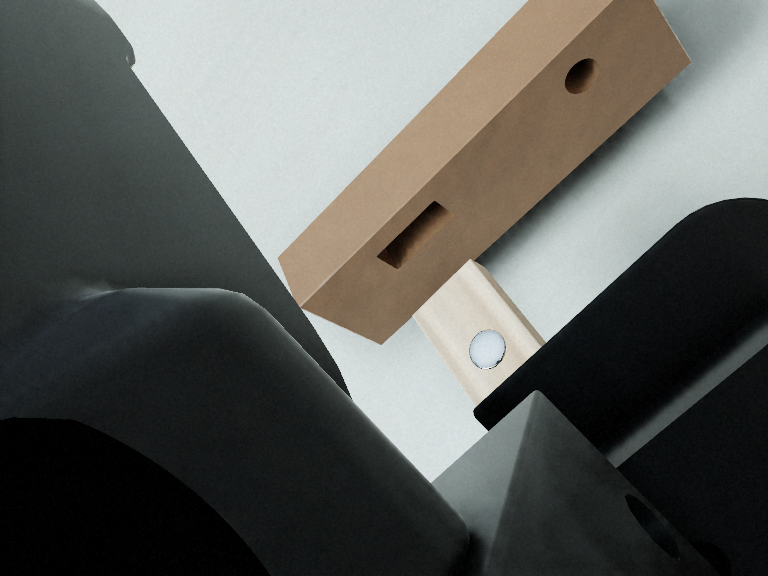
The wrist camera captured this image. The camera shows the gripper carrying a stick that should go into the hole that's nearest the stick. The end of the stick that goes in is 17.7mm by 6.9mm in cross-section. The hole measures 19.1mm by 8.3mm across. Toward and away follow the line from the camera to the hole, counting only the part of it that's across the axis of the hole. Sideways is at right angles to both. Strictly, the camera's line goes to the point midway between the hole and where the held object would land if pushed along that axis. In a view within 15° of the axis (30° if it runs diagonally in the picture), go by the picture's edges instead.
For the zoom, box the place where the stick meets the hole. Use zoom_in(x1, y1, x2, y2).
zoom_in(340, 120, 630, 410)
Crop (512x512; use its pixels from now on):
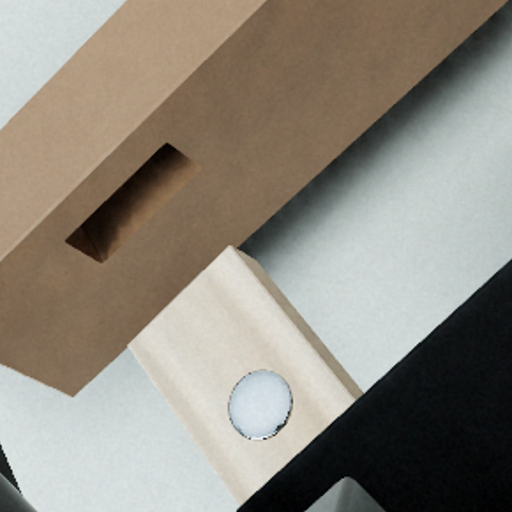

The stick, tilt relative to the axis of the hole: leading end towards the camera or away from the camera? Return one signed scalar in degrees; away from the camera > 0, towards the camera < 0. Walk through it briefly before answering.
If it were straight, the stick would be seen about 52° from end-on
It's seen about 59° from end-on
Its back end leans 59 - 52 = 7° away from the camera, so its leading end points towards the camera
So: -7

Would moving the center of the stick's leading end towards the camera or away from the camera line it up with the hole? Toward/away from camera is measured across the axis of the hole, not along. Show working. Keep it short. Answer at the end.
Leading end at [191, 302], hole at [133, 204]
Gap along the axis ≈ 20.5 mm
Pushed straight in, it lands at [127, 196]
Its miss has a component of 10.4 px towards the camera
Scale that way ≈ 5.2 px/mm
Offset = 10.4 / 5.2 = 2.0 mm
So: Away

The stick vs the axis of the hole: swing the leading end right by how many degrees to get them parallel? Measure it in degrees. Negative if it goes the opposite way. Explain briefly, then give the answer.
Leading end at [191, 302]
20 mm back along its center line: [283, 424]
If it were straight, that would be at [264, 424]
The difference has a component of 16.0 px right
At about 9.0 px/mm, that's 16.0 / 9.0 = 1.8 mm
Its back end leans asin(1.8 / 20) = 5° that way, so its leading end points left
So: 5

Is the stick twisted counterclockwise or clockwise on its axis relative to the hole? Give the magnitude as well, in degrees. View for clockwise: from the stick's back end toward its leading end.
Clockwise, 1°

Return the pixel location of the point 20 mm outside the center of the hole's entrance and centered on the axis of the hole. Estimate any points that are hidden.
[195, 307]

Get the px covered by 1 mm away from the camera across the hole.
5.2

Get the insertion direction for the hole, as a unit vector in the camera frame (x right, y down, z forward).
[-0.35, -0.67, 0.65]
